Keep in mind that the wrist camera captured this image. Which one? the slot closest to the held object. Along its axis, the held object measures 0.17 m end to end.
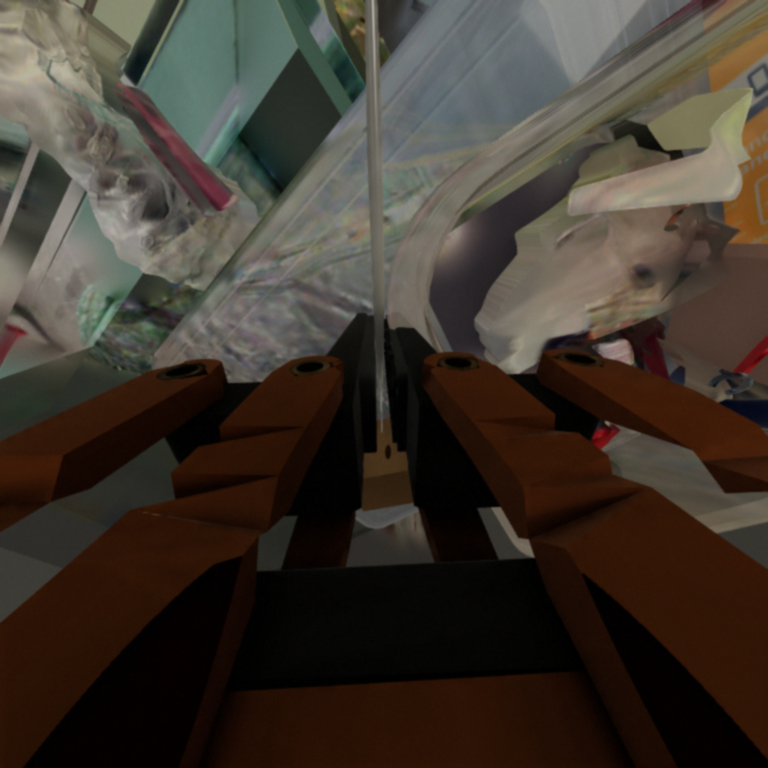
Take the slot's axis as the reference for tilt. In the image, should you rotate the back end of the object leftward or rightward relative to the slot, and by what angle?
Leftward, 14°
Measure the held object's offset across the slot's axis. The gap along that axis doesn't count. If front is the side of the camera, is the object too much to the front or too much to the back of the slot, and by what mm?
Too much to the back, 2.3 mm.
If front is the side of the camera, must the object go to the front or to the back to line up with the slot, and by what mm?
To the front, 2.3 mm.
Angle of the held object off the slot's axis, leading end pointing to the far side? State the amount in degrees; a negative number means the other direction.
-4
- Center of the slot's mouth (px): (388,451)
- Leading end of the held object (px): (381,433)
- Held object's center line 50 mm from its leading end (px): (380,352)
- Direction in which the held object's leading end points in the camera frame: [0.01, 0.82, 0.57]
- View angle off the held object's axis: 44 degrees
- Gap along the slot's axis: 0.0152 m
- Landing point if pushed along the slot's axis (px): (387,448)
